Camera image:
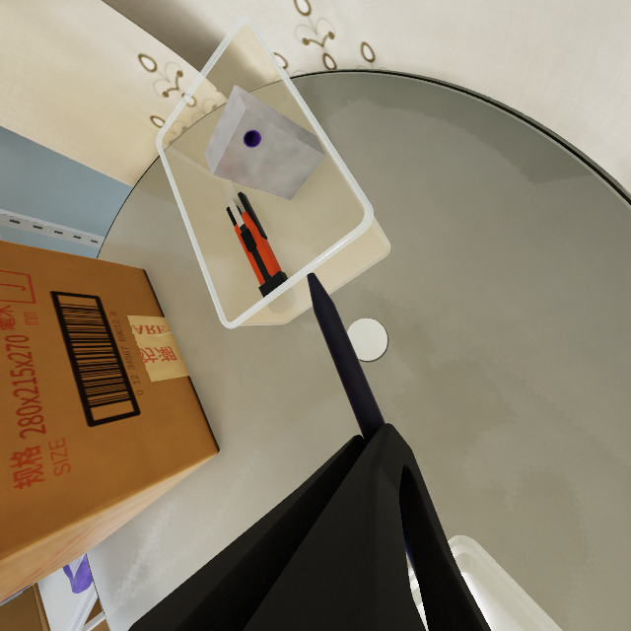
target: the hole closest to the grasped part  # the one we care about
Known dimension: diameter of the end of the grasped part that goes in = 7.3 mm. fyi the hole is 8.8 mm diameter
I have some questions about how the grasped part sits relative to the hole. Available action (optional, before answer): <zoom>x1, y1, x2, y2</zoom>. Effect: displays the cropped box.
<zoom>100, 40, 440, 380</zoom>
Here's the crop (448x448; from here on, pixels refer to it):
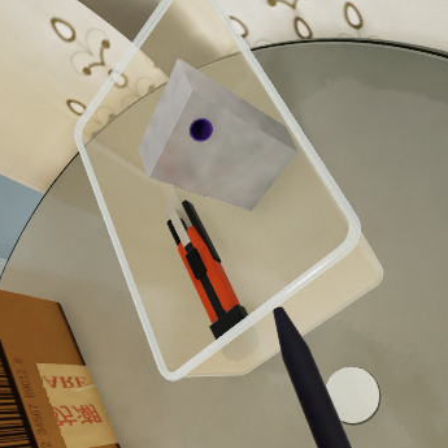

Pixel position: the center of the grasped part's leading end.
[277, 307]

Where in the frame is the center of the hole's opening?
[201, 130]

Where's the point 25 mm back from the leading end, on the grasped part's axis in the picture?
[302, 369]

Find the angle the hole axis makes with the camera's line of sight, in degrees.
40 degrees

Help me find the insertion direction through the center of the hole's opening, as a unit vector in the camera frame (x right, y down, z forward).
[-0.37, -0.89, 0.26]

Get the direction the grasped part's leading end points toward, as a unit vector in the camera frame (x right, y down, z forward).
[-0.35, -0.88, 0.34]

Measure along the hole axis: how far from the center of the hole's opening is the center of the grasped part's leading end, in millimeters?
90.3 mm

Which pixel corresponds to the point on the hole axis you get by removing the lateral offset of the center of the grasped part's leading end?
[277, 310]

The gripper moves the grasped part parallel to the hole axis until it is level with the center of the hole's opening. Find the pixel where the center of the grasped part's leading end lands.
[199, 125]

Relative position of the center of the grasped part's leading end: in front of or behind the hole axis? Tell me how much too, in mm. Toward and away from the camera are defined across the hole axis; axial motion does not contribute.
In front, 2.3 mm

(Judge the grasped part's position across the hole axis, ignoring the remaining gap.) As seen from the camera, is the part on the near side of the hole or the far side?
near

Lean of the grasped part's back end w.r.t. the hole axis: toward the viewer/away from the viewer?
Toward

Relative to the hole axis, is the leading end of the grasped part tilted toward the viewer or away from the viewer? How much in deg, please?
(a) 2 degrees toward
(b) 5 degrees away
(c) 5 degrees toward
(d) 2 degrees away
b
